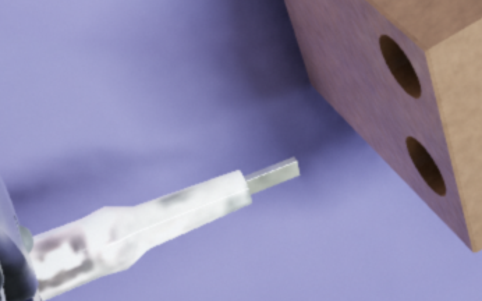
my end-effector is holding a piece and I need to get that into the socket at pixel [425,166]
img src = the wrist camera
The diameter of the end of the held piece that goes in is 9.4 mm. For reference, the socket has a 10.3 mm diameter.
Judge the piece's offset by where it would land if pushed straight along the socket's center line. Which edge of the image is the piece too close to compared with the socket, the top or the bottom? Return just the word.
top

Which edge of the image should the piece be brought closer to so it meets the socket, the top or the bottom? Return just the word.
bottom

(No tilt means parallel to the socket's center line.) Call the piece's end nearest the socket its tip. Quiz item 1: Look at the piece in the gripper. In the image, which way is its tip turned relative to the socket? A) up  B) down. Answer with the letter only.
B

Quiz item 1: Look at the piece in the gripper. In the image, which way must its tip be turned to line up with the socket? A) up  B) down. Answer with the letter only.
A

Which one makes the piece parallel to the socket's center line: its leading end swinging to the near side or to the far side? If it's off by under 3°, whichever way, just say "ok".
ok

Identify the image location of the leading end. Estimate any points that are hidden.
(297, 165)

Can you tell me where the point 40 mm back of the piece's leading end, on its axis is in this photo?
(40, 267)

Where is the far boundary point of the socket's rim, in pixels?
(417, 170)

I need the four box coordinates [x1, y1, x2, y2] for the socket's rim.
[405, 136, 446, 196]

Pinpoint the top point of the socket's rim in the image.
(407, 136)

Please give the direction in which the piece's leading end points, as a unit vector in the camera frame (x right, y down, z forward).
[0.92, -0.33, 0.19]

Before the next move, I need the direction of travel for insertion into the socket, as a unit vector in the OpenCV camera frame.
[0.86, -0.47, 0.22]

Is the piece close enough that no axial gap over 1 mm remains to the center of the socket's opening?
no

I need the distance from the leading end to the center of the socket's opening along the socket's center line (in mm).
17.0 mm

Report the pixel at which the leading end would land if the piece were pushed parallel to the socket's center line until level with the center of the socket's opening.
(392, 109)
